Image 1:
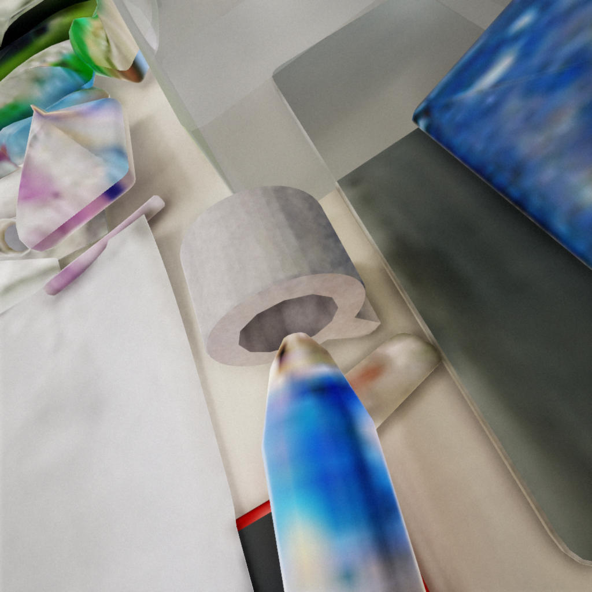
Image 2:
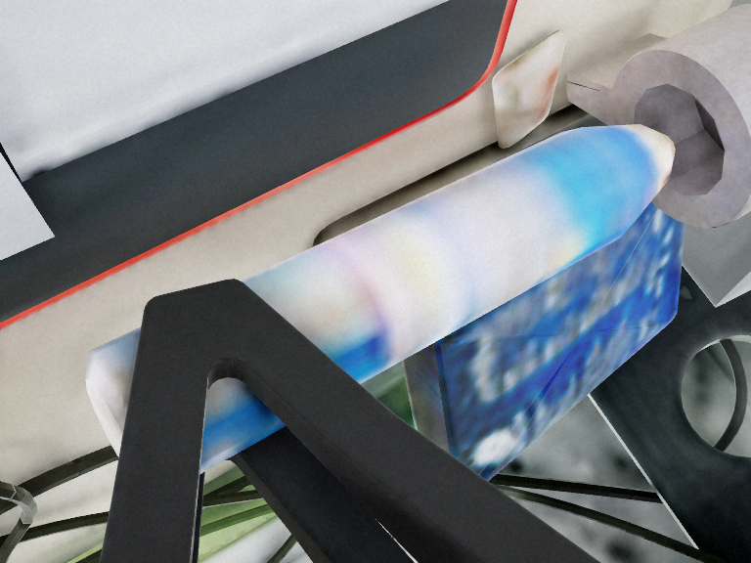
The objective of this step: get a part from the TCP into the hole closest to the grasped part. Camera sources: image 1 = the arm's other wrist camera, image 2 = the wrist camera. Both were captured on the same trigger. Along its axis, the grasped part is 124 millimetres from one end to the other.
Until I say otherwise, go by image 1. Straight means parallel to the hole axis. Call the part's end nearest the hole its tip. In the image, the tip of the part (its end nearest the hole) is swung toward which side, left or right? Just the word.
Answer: right
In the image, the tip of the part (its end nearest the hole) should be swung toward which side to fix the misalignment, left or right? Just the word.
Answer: left
